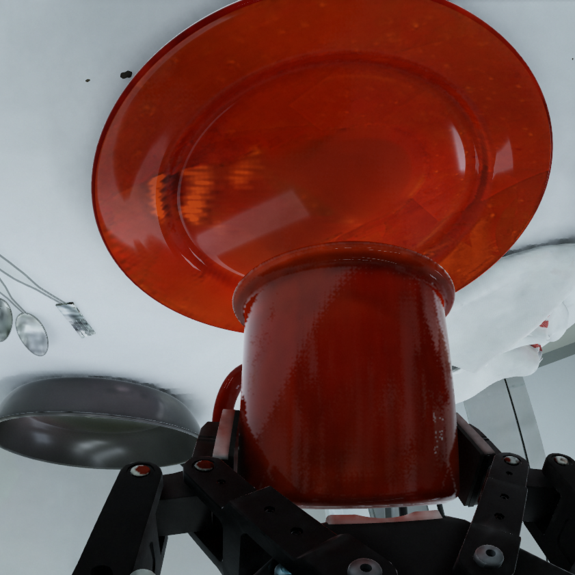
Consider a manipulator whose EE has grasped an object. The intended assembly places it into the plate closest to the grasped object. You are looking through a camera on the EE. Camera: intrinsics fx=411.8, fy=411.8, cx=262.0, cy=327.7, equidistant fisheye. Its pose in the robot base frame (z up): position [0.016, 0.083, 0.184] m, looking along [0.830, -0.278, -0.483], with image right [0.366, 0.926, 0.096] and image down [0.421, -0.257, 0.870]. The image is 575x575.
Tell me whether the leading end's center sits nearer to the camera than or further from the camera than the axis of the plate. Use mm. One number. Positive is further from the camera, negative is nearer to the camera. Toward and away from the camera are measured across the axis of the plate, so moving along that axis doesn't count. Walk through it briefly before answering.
Leading end at [344, 305], plate at [323, 216]
Gap along the axis ≈ 67.1 mm
Pushed straight in, it lands at [316, 194]
Its miss has a component of 23.1 px nearer to the camera
Scale that way ≈ 1.32 px/mm
Offset = 23.1 / 1.32 = 17.5 mm
=> -17.5
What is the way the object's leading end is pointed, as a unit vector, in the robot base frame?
[-0.02, 0.16, -0.99]
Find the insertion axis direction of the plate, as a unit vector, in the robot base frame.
[0.00, 0.00, -1.00]
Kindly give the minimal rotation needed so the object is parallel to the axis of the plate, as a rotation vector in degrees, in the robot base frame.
[-9, -1, 0]
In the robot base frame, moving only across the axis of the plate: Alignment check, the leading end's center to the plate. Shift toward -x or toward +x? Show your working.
Move to the right ≈ 0.6 mm, along [0.09, 1.00, 0.00]
Move further from the camera ≈ 17.5 mm, along [1.00, -0.09, 0.00]
x: 0.6 × 0.09 + 17.5 × 1.0 = 17.6 mm
=> +x
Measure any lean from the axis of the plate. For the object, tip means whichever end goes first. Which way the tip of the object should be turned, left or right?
It should be turned to the left.
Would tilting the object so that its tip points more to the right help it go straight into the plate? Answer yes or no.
no
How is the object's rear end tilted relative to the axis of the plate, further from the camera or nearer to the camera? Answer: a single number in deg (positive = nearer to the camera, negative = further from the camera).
-2
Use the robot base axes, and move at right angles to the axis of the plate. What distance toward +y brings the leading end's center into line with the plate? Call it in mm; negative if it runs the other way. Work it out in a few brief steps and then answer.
Move to the right ≈ 0.6 mm, along [0.09, 1.00, 0.00]
Move further from the camera ≈ 17.5 mm, along [1.00, -0.09, 0.00]
y: 0.6 × 1.0 + 17.5 × -0.09 = -1.0 mm
=> -1.0
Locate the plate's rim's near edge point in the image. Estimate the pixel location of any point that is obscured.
[260, 10]
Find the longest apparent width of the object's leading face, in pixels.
221 px
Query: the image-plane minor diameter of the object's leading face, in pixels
108 px
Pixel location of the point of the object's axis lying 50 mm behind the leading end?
[347, 425]
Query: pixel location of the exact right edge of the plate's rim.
[518, 176]
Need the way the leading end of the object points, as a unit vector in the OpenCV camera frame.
[0.04, -0.91, 0.41]
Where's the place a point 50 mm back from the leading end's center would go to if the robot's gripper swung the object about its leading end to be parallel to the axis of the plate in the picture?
[368, 421]
